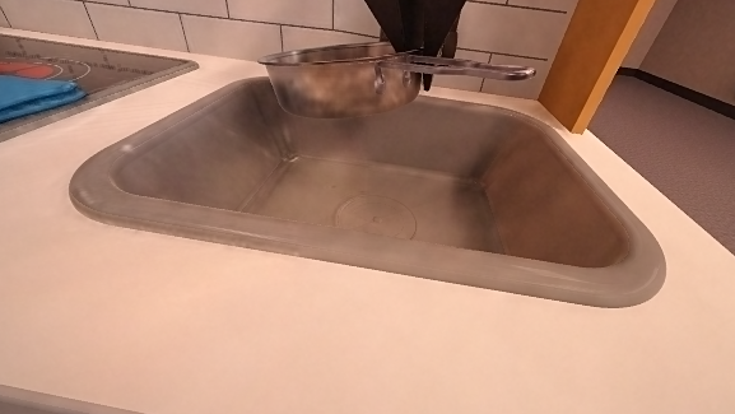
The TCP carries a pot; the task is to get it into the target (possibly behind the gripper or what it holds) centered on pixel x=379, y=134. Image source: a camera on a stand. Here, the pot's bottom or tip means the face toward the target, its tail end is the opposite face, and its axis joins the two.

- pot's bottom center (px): (350, 100)
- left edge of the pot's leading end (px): (285, 105)
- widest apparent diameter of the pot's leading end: 134 px
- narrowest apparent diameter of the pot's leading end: 32 px
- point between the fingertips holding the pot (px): (420, 82)
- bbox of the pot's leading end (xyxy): [283, 86, 417, 120]
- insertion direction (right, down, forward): [-0.10, 0.83, 0.56]
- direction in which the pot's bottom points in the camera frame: [0.08, 0.88, 0.47]
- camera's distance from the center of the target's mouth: 17.5 cm
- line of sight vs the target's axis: 65°
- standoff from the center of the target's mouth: 10 mm
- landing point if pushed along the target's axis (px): (350, 114)
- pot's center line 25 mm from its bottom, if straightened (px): (353, 59)

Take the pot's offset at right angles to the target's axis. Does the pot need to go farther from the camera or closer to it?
Closer to the camera, by 26 mm.

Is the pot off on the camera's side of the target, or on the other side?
the other side

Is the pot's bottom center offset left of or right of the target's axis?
left

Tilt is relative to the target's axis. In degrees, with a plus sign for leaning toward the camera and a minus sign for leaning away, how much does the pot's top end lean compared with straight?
-5°

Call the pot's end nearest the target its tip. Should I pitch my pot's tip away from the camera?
Yes.

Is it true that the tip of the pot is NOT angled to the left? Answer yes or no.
yes
